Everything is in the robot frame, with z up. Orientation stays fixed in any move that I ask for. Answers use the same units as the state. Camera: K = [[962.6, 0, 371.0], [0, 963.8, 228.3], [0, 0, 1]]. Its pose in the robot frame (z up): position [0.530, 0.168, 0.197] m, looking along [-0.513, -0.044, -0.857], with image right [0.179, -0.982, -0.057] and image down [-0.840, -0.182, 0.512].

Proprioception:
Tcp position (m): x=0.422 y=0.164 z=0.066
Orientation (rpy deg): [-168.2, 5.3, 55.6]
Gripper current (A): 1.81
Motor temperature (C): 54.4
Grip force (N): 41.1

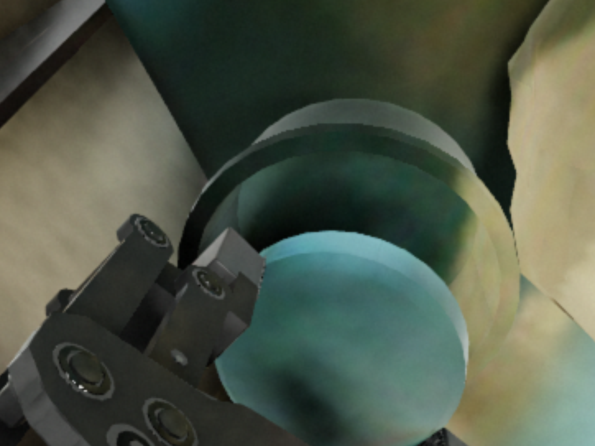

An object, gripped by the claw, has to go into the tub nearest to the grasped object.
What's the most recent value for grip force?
41.1 N

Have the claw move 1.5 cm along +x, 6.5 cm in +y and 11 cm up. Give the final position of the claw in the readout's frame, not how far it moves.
x=0.437 y=0.229 z=0.176

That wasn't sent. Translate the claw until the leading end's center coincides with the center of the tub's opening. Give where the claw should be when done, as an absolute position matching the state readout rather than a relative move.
x=0.412 y=0.164 z=0.038
